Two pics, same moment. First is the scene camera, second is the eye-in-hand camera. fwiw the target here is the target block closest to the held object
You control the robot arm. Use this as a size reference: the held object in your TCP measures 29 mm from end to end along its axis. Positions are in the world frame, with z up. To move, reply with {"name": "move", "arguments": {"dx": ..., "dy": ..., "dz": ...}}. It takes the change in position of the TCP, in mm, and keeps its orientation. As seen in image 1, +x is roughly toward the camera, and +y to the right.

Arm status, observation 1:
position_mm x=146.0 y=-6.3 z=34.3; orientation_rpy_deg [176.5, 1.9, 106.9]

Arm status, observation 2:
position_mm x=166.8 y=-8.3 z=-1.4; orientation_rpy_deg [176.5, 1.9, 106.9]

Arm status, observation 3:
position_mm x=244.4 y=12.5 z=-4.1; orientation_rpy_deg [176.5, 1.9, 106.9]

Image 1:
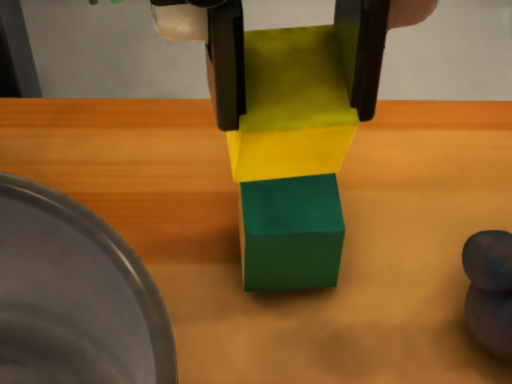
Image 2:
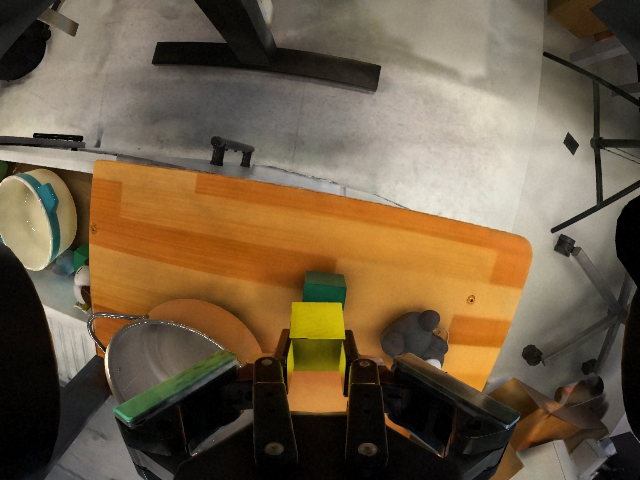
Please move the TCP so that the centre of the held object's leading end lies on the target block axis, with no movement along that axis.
{"name": "move", "arguments": {"dx": 0.1, "dy": 4.7, "dz": 0.0}}

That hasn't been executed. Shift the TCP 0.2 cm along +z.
{"name": "move", "arguments": {"dx": 0.0, "dy": 0.0, "dz": 2.0}}

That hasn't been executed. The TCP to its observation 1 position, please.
{"name": "move", "arguments": {"dx": -98.4, "dy": -18.8, "dz": 38.4}}
